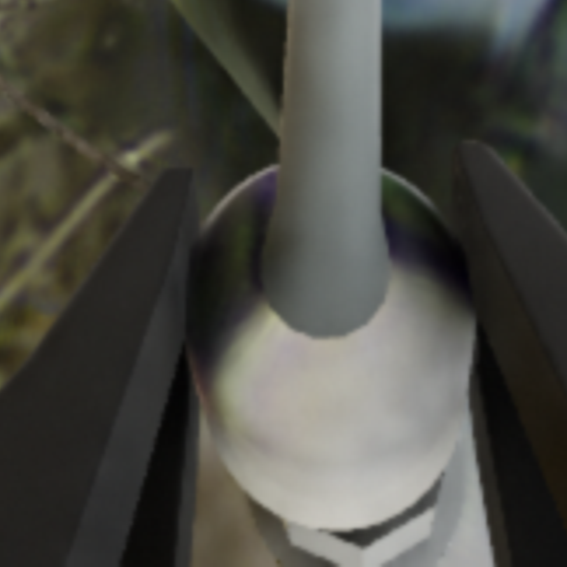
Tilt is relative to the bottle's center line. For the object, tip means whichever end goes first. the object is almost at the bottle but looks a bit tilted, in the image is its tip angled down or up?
its tip is angled down.
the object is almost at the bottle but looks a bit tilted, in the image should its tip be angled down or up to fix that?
its tip should be angled up.
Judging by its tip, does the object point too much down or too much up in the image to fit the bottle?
down
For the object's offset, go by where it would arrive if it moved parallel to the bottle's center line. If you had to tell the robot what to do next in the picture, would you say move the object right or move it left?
I'd say move it right.
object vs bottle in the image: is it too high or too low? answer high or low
high
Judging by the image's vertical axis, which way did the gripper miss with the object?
Up
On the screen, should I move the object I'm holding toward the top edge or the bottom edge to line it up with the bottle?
bottom
